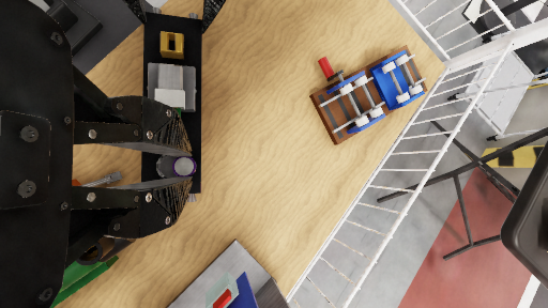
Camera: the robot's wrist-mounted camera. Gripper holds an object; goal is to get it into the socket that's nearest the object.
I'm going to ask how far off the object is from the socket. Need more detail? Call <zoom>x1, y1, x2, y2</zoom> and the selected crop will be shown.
<zoom>110, 120, 220, 230</zoom>
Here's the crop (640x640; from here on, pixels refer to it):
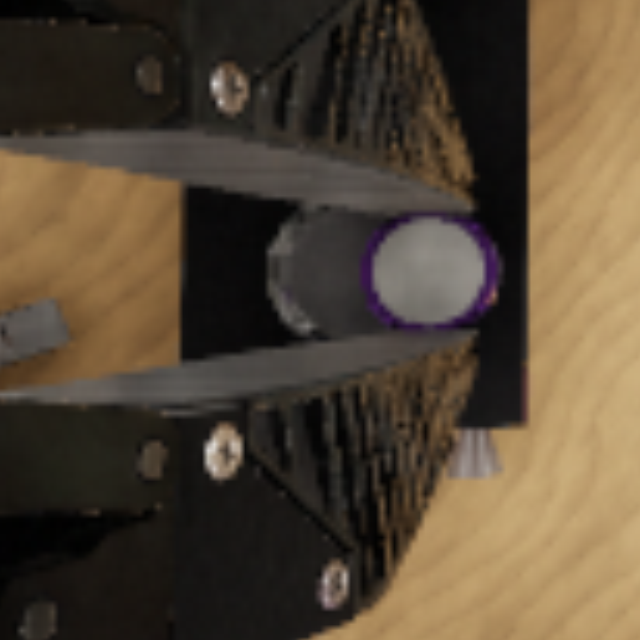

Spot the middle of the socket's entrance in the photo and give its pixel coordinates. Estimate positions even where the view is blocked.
(352, 270)

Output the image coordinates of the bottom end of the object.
(435, 272)

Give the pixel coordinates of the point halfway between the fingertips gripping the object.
(440, 271)

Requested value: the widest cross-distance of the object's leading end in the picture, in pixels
131 px

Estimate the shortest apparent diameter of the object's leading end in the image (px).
123 px

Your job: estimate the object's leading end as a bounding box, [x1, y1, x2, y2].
[368, 210, 499, 334]

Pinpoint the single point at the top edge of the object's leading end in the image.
(436, 210)

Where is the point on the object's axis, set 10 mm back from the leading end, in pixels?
(429, 271)

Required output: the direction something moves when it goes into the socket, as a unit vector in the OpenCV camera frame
[-0.26, 0.04, 0.97]

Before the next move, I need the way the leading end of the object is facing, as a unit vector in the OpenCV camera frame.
[-0.27, 0.06, 0.96]

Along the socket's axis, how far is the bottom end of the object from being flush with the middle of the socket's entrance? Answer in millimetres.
Can't tell exactly from nearly end-on: about 0 to 17 mm. A look from the side would help.

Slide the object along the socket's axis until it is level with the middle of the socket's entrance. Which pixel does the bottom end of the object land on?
(436, 272)

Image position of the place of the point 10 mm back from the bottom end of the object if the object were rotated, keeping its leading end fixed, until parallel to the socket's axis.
(428, 272)

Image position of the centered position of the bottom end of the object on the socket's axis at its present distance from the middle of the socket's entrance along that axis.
(351, 270)

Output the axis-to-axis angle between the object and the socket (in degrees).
1 degree
